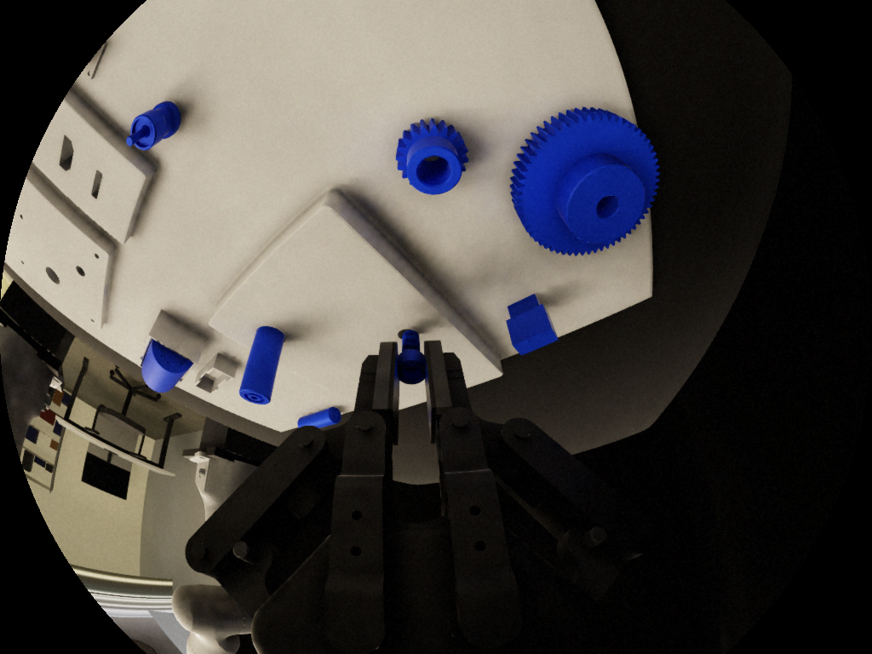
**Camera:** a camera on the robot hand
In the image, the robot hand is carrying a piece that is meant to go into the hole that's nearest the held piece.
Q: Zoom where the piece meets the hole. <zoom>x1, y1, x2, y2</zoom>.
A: <zoom>370, 290, 470, 390</zoom>
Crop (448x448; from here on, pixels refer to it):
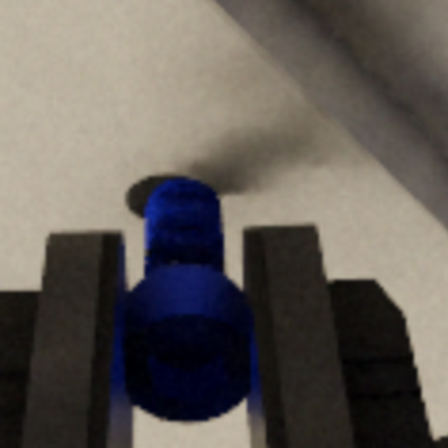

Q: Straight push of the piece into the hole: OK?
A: Not yet. Swing the piece's rear end 23 degrees away from the camera, pivoting on its leading end. Move the piece 1.8 mm left and 3.3 mm away from the camera. Then slide it straight in.

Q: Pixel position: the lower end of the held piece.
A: (183, 208)

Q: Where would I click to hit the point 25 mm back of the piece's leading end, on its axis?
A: (186, 348)

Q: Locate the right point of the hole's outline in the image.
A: (207, 199)

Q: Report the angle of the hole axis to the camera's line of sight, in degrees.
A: 54 degrees

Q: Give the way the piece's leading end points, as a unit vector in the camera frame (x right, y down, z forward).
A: [-0.08, -0.49, 0.87]

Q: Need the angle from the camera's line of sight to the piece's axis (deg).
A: 31 degrees

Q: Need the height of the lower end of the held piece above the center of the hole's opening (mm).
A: 3.6 mm

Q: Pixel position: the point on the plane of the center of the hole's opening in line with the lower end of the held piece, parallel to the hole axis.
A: (183, 181)
